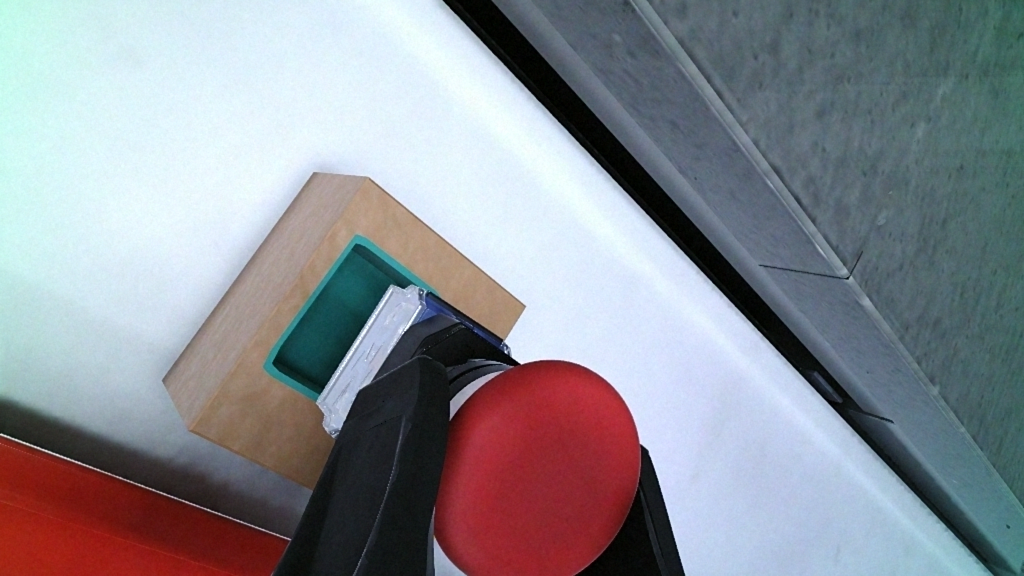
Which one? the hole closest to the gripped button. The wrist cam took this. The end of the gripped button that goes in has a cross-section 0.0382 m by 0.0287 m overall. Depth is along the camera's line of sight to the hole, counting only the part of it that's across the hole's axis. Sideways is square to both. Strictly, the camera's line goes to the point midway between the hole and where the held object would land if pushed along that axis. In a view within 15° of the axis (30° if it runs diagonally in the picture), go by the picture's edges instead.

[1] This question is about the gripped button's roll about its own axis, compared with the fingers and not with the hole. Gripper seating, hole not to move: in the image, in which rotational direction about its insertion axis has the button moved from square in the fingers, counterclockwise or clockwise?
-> Clockwise

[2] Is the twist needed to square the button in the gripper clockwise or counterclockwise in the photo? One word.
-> counterclockwise

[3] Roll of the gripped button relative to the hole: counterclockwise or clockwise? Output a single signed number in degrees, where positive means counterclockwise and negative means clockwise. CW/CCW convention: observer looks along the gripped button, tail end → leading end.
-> 3

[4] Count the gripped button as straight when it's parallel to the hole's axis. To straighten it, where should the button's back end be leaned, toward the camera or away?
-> It should be leaned away from the camera.

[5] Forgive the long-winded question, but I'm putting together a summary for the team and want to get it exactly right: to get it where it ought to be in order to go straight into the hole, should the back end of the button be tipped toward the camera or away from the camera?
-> Away

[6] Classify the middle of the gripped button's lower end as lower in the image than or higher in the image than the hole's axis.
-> Lower

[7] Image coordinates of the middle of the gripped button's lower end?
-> (400, 369)

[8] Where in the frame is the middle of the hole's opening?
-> (357, 330)

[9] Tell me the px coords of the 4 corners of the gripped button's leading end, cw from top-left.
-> (391, 283), (478, 339), (409, 451), (314, 402)

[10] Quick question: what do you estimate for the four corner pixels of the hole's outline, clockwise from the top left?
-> (356, 239), (436, 299), (359, 417), (267, 365)

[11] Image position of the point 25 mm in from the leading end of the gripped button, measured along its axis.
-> (437, 398)

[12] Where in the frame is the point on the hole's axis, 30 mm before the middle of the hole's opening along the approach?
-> (401, 355)

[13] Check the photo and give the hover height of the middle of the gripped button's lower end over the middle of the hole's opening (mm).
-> 33.7

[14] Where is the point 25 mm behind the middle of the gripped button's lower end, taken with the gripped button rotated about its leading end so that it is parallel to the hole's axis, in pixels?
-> (448, 399)

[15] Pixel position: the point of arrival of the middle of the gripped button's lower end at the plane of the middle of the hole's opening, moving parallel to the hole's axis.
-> (351, 339)

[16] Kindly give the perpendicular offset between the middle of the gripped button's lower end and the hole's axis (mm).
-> 3.1
